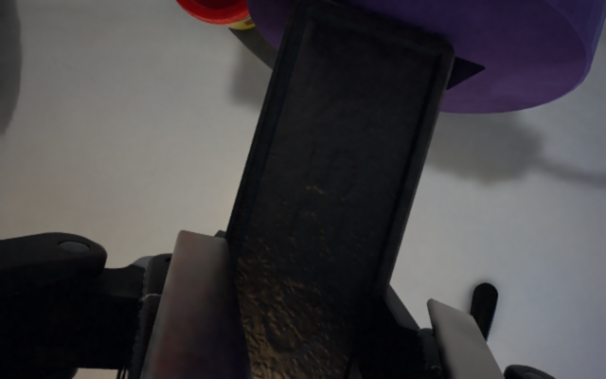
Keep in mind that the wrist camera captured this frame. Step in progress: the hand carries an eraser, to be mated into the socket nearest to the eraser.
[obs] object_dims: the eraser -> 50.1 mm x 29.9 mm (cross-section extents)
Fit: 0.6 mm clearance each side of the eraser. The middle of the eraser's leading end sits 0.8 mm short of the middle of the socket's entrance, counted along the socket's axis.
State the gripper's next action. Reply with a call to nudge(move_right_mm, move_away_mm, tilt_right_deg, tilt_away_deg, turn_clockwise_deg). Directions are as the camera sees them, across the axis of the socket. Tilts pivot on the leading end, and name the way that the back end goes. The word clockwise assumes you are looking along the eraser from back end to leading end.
nudge(12.1, 13.9, -1, 0, -1)
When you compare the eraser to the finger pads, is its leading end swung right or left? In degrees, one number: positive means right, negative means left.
-1
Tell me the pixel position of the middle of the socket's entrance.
(397, 58)
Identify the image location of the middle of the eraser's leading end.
(367, 35)
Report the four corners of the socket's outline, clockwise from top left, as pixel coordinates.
(336, 16), (487, 67), (444, 91), (324, 51)
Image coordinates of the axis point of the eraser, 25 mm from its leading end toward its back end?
(346, 109)
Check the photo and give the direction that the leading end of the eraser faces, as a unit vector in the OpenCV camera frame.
[0.28, -0.96, 0.00]
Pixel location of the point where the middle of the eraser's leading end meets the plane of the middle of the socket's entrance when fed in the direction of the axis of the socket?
(368, 32)
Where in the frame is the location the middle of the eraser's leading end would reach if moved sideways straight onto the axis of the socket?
(397, 60)
